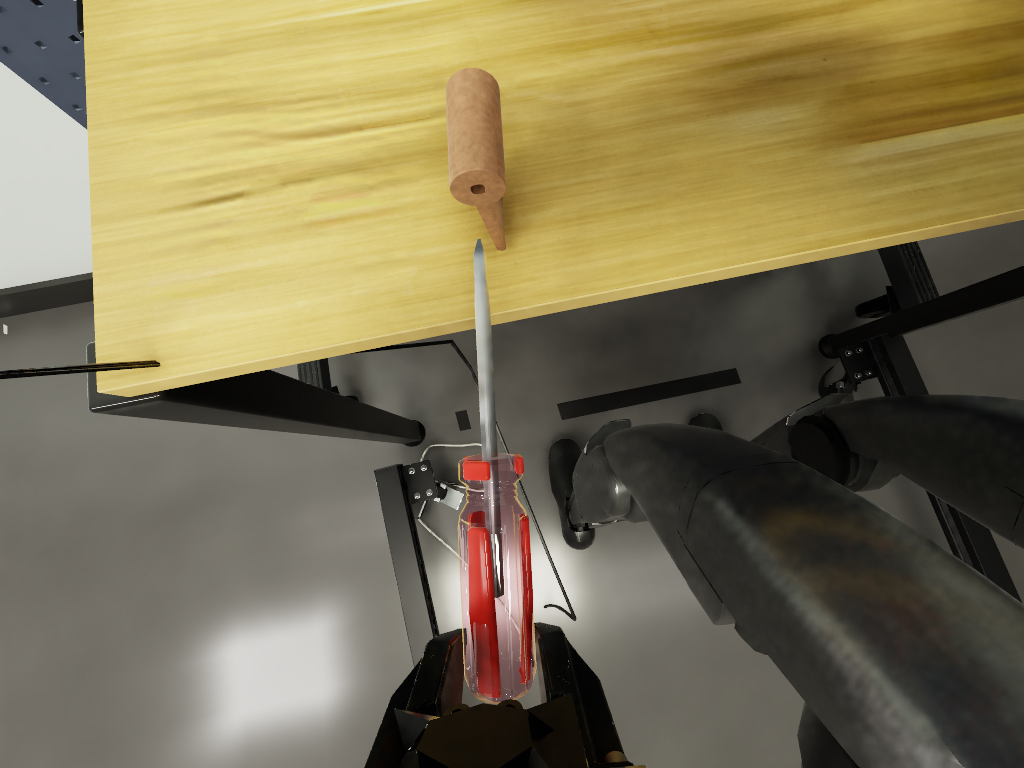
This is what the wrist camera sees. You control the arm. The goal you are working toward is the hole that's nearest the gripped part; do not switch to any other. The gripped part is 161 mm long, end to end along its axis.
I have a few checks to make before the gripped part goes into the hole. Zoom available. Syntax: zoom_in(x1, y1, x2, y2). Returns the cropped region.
zoom_in(390, 160, 570, 340)
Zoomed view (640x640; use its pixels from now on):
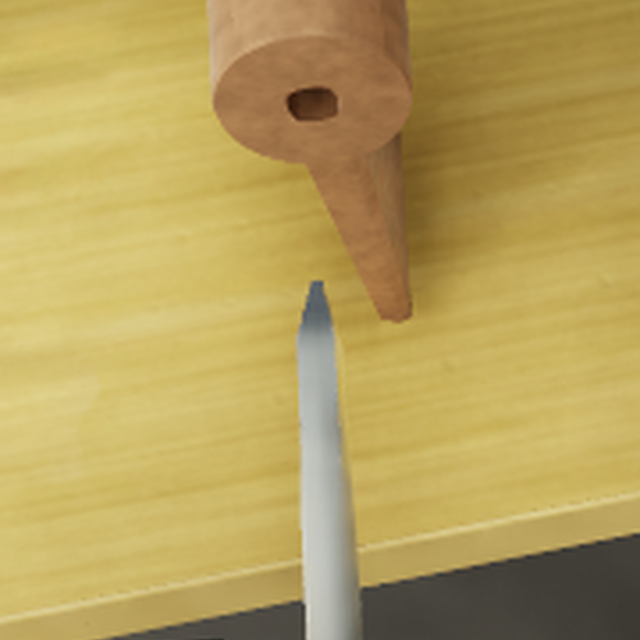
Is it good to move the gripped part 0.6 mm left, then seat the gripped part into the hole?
Not yet. That move goes the wrong way. Swing the gripped part's back end 7.2° to the near side, pivoting on its leading end. Move the gripped part 0.6 mm right. Then slide it straight in.
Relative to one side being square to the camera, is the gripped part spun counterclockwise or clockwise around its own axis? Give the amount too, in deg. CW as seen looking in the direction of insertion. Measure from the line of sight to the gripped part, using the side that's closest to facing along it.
Hard to tell from this view: probably between 1.0° counterclockwise and 29.0° counterclockwise. I'd look again from closer, or from another side.
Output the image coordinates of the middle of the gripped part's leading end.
[317, 283]
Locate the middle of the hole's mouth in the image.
[313, 104]
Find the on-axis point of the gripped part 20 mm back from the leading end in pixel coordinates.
[326, 471]
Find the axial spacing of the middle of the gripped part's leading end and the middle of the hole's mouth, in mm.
20.6
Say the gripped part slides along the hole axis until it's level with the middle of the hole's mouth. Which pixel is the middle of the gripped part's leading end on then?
[307, 105]
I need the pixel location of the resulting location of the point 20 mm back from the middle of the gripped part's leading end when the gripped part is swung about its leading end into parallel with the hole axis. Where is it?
[326, 463]
